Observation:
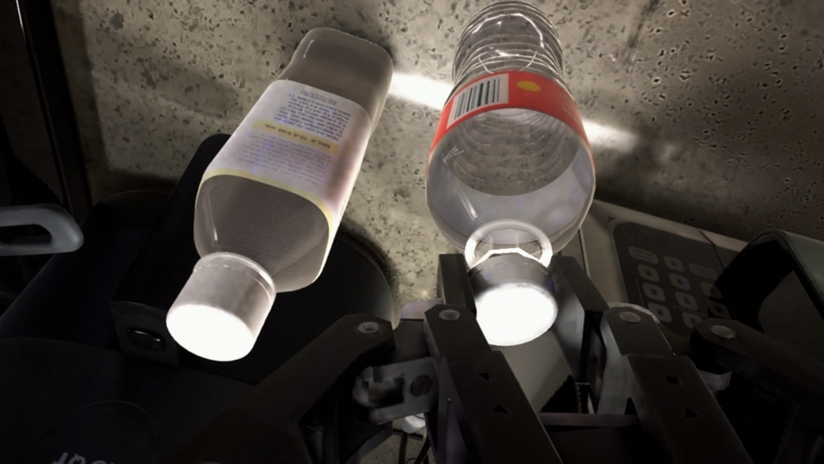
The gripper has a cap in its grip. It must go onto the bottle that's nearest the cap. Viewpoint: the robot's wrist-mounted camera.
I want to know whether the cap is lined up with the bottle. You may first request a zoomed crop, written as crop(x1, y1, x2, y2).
crop(420, 170, 570, 320)
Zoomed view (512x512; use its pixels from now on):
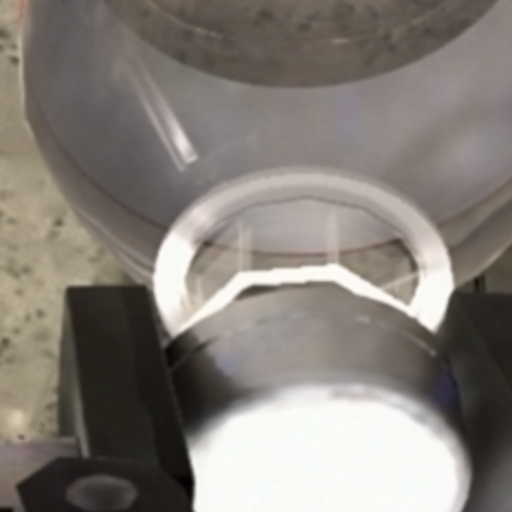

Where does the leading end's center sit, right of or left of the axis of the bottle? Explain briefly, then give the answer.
Leading end at (292, 404), bottle at (301, 355)
Gap along the axis ≈ 10.5 mm
Pushed straight on, it lands at (291, 323)
Its miss has a component of 9.5 px left
Scale that way ≈ 10.82 px/mm
Offset = 9.5 / 10.82 = 0.9 mm
Answer: Left

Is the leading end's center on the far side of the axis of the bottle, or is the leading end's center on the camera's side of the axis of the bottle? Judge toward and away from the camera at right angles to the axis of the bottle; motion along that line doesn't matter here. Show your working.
Leading end at (292, 404), bottle at (301, 355)
Gap along the axis ≈ 10.5 mm
Pushed straight on, it lands at (291, 323)
Its miss has a component of 31.9 px towards the camera
Scale that way ≈ 7.78 px/mm
Offset = 31.9 / 7.78 = 4.1 mm
Answer: Camera's side

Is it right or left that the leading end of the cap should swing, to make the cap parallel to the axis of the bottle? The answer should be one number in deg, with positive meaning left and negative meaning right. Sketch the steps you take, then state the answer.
Leading end at (292, 404)
10 mm back along its center line: (309, 487)
If it were straight, that would be at (292, 488)
The difference has a component of 16.5 px right
At about 11.97 px/mm, that's 16.5 / 11.97 = 1.4 mm
Its rear end leans asin(1.4 / 10) = 8° that way, so its leading end points left
Answer: -8

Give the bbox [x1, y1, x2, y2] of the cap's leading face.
[134, 285, 453, 510]

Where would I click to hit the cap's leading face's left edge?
(132, 418)

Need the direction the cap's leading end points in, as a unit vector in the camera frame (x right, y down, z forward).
[-0.01, -0.63, 0.78]

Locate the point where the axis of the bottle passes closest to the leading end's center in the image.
(302, 436)
